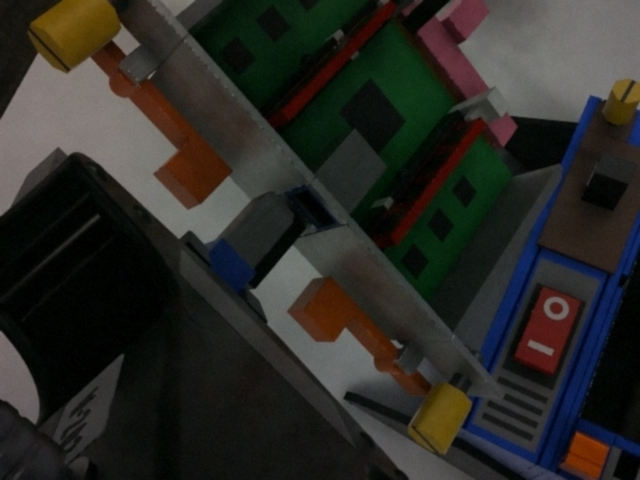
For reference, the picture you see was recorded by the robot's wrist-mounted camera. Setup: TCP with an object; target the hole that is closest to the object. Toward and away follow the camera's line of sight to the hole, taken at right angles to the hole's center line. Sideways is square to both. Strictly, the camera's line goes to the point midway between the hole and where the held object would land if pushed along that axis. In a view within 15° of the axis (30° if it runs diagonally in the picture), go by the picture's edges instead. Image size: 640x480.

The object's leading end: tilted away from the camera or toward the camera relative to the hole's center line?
Away
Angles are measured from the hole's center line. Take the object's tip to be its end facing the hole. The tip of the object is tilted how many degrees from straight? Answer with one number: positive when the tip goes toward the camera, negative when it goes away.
-2°
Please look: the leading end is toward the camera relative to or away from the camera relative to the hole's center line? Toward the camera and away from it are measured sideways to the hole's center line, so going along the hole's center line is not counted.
Toward
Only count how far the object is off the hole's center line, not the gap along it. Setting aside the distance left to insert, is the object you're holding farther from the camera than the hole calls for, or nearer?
Nearer
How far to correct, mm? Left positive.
-8.8 mm
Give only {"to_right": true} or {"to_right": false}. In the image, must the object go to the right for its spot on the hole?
{"to_right": true}
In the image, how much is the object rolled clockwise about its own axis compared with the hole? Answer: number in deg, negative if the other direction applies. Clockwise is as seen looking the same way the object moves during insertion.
1
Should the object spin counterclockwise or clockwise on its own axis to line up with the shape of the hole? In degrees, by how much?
Counterclockwise, 1 deg
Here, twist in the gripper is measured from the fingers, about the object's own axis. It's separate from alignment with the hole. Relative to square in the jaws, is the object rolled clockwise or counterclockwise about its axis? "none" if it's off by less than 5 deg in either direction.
none
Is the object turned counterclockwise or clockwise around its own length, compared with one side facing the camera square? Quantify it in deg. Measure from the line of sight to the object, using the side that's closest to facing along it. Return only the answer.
Clockwise, 14 deg
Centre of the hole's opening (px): x=312, y=209
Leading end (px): x=278, y=204
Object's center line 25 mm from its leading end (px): x=226, y=262
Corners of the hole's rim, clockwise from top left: x=290, y=197, x=306, y=190, x=334, y=221, x=317, y=226
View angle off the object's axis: 61 deg
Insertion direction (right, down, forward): [0.57, -0.69, 0.45]
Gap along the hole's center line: 8.6 mm
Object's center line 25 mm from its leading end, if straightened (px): x=225, y=262
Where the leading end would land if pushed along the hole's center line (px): x=294, y=185
